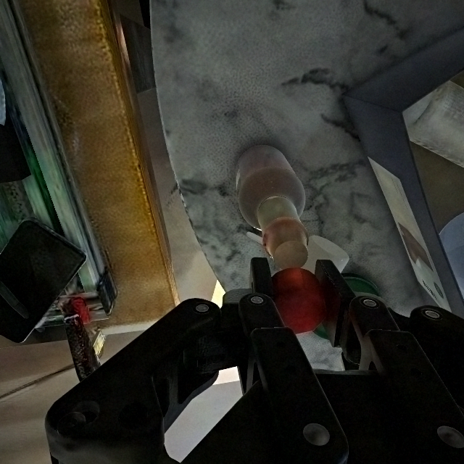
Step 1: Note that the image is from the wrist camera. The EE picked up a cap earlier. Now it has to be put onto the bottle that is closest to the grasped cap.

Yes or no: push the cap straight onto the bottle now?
No. Swing the cap's tail end 3° right and 6° toward the camera, pivoting on its leading end. Move the cap 4.1 mm right and 2.0 mm away from the camera. Then push it straight on.
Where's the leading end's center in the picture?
[292, 290]
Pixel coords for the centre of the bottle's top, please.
[290, 256]
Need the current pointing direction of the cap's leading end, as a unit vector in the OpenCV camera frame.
[0.00, -0.51, 0.86]
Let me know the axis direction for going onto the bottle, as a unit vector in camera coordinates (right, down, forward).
[-0.01, -0.41, 0.91]
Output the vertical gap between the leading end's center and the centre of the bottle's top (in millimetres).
32.4 mm
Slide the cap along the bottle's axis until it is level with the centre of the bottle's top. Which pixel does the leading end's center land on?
[282, 255]
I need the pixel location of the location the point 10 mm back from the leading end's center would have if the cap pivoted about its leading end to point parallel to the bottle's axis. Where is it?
[296, 303]
